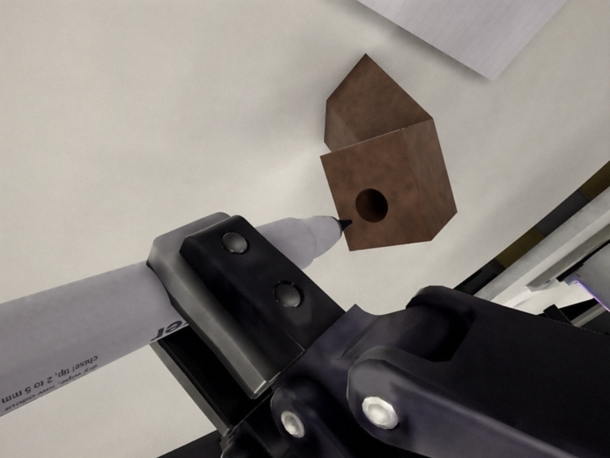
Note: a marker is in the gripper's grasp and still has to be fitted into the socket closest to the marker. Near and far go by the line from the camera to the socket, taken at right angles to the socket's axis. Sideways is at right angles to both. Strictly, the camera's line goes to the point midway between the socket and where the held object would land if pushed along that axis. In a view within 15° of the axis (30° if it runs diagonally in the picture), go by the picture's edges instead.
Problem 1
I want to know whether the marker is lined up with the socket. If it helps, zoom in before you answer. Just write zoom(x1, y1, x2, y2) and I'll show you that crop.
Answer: zoom(270, 160, 440, 330)
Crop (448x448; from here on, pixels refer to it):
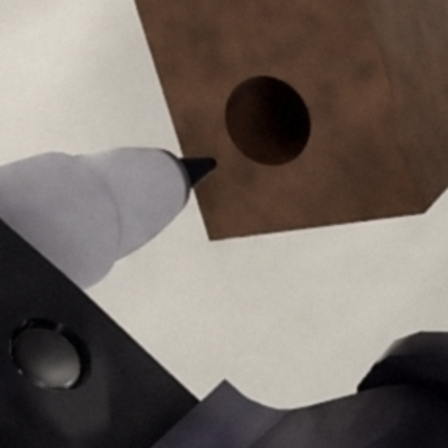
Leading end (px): [203, 166]
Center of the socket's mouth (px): [266, 121]
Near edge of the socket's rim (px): [302, 98]
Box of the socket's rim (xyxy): [225, 75, 310, 165]
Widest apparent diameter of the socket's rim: 93 px
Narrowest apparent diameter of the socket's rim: 81 px
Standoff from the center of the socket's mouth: 20.3 mm
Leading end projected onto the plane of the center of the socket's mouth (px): [269, 123]
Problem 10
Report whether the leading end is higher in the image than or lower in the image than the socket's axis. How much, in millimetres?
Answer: 0.5 mm lower
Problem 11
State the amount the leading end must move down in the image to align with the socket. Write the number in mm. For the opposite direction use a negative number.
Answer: -0.5
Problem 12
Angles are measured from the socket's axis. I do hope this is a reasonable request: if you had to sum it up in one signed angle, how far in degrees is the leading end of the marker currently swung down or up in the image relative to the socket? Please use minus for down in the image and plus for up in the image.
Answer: -7°
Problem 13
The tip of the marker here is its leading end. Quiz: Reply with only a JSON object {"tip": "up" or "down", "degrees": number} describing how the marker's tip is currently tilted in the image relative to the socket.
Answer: {"tip": "down", "degrees": 7}
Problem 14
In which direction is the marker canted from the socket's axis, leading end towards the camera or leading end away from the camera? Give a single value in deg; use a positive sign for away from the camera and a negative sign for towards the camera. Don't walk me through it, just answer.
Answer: -3
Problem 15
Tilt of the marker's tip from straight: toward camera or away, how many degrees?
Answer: Toward, 3°
